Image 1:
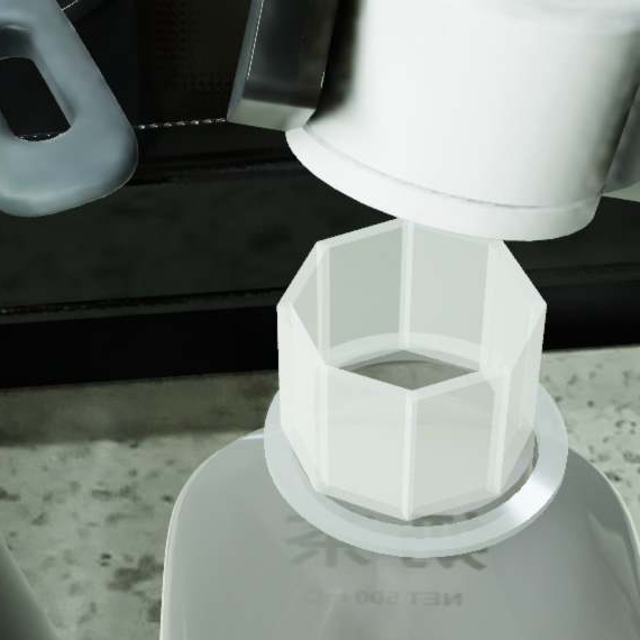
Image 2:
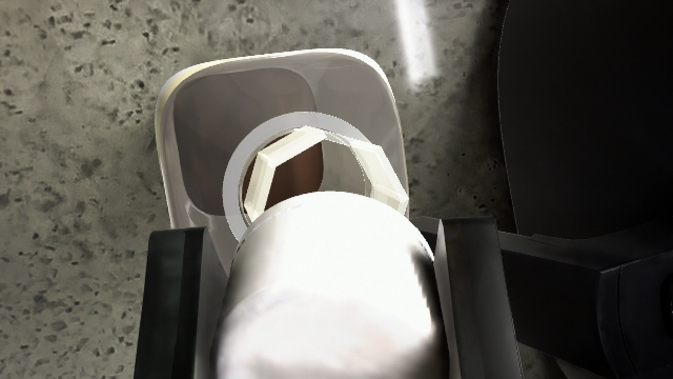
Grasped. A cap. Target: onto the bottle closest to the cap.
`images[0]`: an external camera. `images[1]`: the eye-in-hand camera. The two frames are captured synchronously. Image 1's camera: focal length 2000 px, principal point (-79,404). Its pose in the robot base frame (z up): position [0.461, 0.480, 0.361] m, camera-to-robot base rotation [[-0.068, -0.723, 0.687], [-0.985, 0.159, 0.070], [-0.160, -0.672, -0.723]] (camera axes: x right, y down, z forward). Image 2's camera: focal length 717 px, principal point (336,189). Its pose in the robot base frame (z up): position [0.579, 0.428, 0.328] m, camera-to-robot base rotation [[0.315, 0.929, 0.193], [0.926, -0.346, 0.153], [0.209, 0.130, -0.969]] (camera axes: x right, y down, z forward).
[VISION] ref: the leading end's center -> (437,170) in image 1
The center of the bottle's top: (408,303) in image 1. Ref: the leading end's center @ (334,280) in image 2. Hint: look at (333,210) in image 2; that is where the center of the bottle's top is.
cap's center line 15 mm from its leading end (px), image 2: (331,342)

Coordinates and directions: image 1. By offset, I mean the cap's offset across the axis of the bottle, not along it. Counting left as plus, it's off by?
-2.4 mm
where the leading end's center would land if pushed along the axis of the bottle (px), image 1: (435,242)
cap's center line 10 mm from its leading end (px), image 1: (466,79)
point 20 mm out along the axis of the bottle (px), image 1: (412,153)
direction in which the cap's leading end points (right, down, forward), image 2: [0.02, -0.44, 0.90]
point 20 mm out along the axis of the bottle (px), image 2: (362,233)

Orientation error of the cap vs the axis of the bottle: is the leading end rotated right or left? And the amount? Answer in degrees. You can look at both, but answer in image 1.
14 degrees left
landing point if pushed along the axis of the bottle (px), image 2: (322,265)

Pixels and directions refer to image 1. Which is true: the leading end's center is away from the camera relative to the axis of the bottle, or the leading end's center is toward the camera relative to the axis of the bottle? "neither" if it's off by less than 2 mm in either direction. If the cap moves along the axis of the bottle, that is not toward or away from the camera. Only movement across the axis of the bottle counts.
away

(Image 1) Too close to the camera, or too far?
Too far.

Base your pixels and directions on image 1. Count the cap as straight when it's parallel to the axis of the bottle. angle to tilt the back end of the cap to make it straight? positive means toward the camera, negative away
+18°

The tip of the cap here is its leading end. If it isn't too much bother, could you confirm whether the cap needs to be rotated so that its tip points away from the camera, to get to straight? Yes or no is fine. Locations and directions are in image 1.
Yes

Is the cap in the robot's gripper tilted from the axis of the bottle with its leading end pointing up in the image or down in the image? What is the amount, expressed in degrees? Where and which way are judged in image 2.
19 degrees up

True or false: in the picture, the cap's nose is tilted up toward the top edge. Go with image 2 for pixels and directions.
True
